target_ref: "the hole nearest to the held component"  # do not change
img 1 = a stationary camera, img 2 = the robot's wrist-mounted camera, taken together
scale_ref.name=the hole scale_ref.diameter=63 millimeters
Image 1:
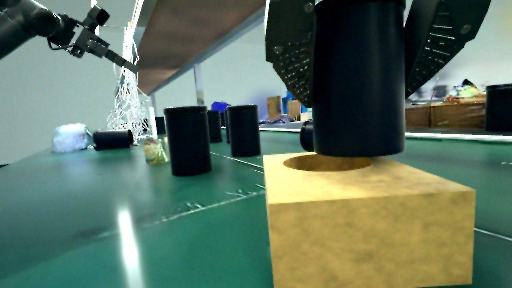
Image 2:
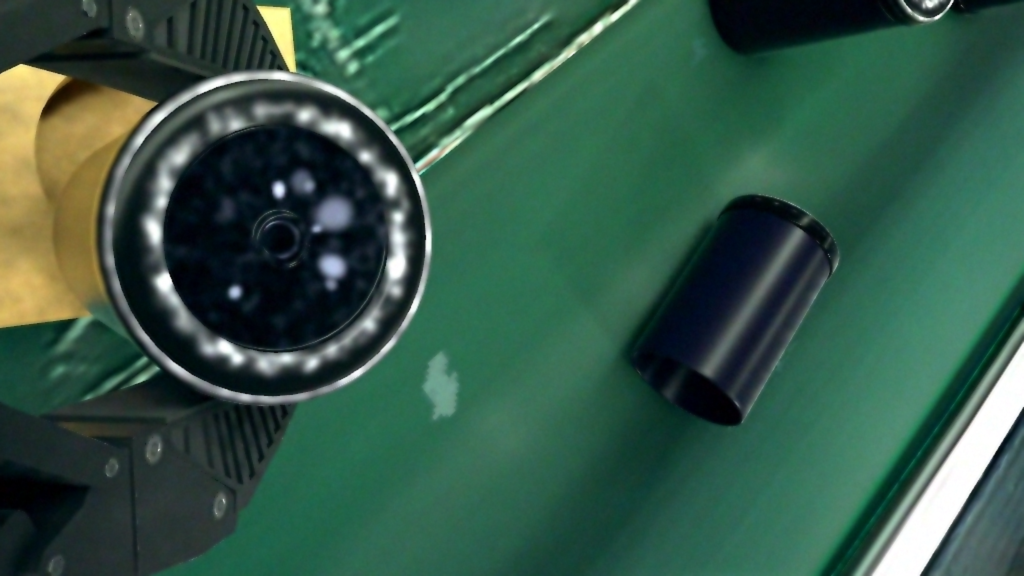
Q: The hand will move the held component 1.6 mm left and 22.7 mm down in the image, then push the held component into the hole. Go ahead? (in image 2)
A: No. That move goes the wrong way. Move the held component 1.6 mm left and 22.7 mm up in the image. Then guide it straight in.
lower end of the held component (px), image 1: [356, 149]
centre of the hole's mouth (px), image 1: [325, 161]
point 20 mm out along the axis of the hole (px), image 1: [325, 134]
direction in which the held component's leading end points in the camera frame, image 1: [0.08, 0.99, 0.11]
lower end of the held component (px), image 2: [173, 236]
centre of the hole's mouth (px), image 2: [159, 159]
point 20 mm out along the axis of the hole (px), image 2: [173, 154]
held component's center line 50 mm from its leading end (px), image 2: [218, 238]
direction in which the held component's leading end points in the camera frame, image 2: [-0.57, -0.06, 0.82]
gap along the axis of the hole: 6.9 mm
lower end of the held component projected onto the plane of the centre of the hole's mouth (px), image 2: [168, 236]
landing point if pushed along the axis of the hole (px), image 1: [357, 159]
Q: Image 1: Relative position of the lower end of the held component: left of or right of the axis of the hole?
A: right
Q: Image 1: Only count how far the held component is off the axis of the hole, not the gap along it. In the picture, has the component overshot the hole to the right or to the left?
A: It has overshot to the right.
